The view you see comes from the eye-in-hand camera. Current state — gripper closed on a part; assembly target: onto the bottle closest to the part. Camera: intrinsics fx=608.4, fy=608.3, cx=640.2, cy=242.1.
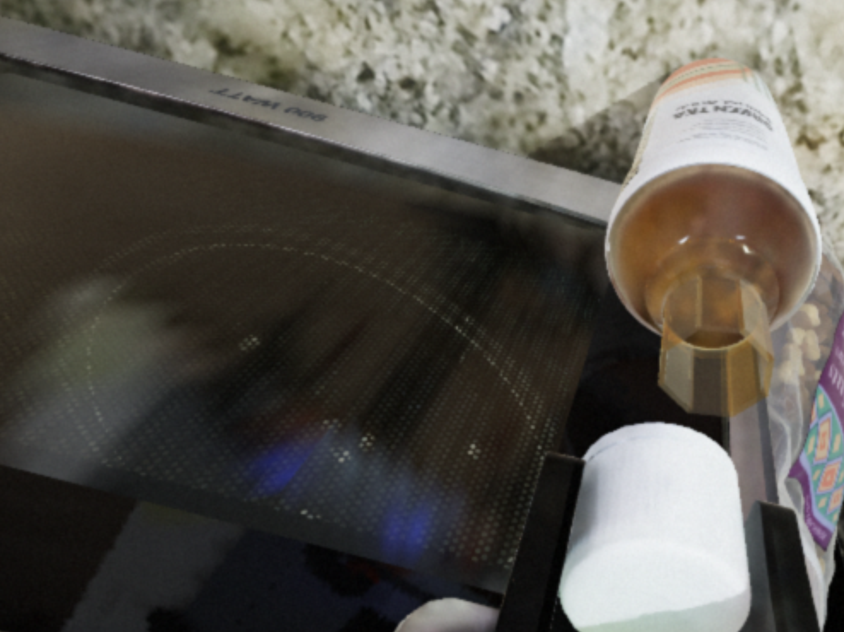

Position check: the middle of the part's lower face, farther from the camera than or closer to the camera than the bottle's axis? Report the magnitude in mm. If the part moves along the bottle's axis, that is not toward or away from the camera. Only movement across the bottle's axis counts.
8.9 mm farther
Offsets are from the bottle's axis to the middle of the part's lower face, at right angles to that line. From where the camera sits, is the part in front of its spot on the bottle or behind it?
behind
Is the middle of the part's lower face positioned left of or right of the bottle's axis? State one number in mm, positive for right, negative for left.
-10.9
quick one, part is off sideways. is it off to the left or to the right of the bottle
to the left
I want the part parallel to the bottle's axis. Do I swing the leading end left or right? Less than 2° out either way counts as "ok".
ok
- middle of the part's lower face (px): [656, 482]
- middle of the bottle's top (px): [715, 372]
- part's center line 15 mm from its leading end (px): [651, 553]
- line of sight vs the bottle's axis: 38°
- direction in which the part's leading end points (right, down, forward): [0.09, -0.46, 0.89]
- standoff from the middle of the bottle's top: 22.6 mm
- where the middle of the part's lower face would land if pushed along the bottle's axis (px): [664, 401]
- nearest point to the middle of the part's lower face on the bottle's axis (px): [716, 451]
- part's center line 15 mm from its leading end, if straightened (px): [650, 552]
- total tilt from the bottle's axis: 1°
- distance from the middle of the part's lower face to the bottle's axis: 14.0 mm
